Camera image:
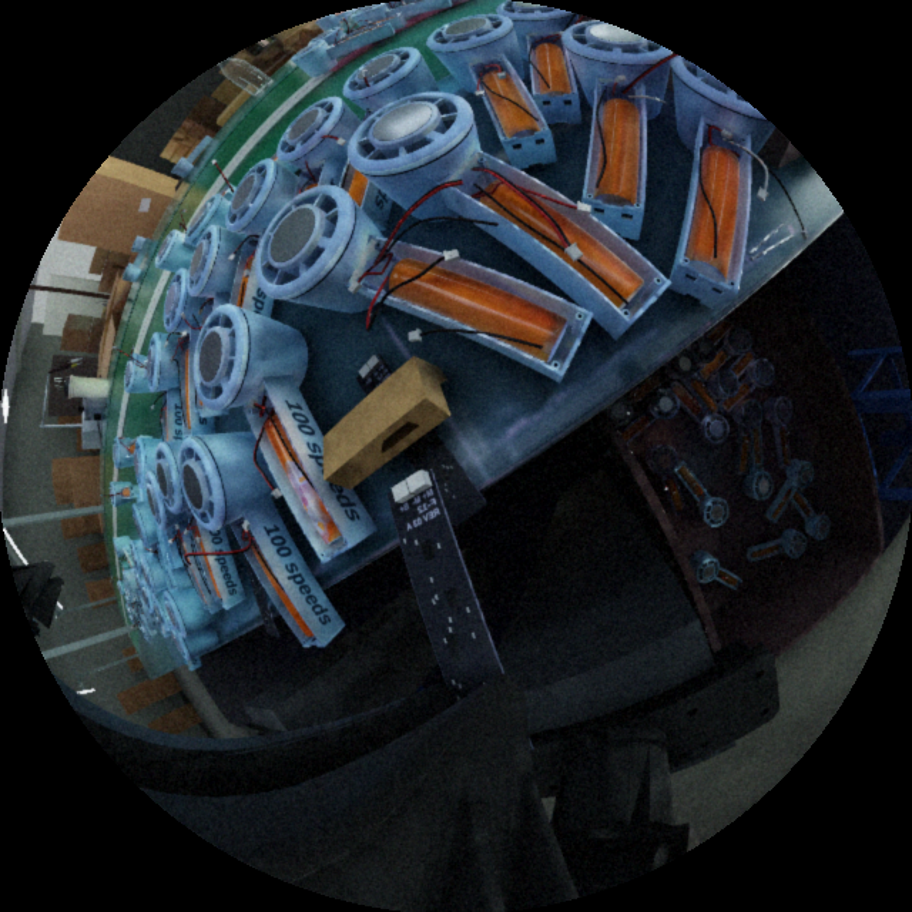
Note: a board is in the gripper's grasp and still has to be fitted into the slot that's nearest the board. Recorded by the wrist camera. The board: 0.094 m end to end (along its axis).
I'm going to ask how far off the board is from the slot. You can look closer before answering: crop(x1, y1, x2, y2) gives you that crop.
crop(210, 240, 610, 640)
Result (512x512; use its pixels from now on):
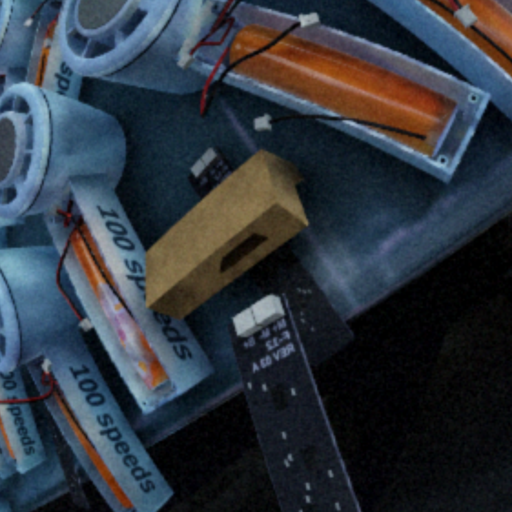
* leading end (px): [249, 308]
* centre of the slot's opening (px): [238, 253]
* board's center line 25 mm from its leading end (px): [277, 401]
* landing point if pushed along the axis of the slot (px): [235, 240]
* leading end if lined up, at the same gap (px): [252, 320]
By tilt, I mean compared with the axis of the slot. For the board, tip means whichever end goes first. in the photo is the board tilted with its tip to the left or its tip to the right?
left
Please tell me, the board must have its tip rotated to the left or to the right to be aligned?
To the right.
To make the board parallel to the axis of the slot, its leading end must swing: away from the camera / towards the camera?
away
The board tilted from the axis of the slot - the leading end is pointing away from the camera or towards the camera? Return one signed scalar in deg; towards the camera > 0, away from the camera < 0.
8
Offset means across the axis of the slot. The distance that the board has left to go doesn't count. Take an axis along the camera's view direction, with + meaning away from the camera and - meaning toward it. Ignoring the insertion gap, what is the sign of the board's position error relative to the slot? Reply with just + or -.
-
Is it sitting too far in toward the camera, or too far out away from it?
Too far in toward the camera
